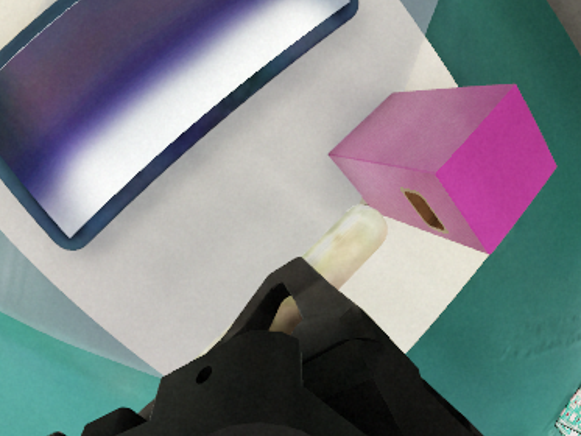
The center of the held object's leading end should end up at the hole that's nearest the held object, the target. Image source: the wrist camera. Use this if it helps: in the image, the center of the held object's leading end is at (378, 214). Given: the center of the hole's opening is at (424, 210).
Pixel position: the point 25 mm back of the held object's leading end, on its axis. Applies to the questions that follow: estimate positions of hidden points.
(329, 263)

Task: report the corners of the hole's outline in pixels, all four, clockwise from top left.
(401, 190), (420, 195), (447, 231), (427, 225)

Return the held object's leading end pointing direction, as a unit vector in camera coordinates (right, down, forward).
[0.68, -0.65, 0.32]

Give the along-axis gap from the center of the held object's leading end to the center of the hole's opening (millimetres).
13.0 mm

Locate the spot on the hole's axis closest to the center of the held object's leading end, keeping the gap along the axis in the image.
(401, 236)

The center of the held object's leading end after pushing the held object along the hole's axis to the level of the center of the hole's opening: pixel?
(401, 189)

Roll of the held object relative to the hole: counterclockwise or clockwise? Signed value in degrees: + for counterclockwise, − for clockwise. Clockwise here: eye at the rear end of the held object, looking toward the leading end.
-7

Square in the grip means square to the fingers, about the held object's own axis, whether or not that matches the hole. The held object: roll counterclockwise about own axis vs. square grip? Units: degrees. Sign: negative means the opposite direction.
-7

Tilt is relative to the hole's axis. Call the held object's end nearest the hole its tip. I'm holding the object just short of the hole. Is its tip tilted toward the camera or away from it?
Away from the camera.

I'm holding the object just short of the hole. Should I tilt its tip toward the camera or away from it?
Toward the camera.
